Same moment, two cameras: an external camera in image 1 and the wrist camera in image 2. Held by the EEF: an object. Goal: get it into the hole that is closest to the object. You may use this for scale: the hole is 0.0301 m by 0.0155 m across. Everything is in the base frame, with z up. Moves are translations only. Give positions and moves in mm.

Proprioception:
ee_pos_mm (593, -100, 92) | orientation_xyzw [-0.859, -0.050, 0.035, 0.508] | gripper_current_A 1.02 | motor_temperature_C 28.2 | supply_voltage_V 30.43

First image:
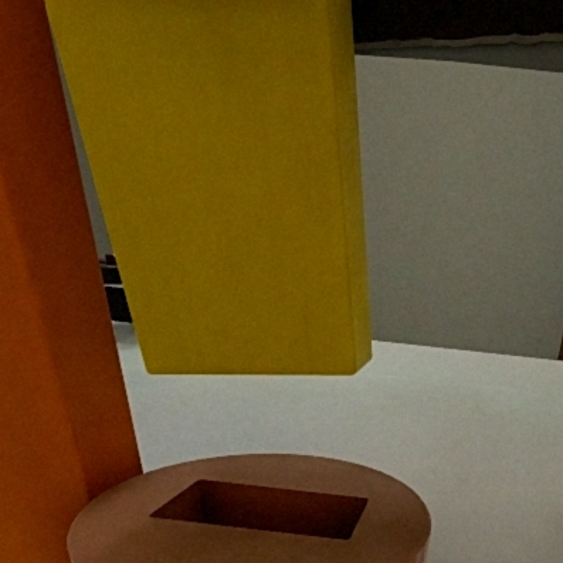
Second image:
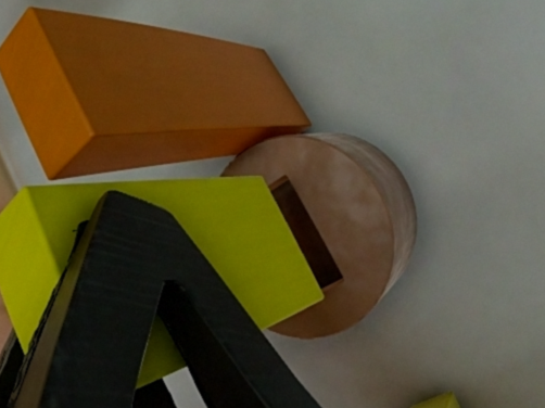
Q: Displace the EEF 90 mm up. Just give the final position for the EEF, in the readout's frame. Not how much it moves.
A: (593, -100, 182)
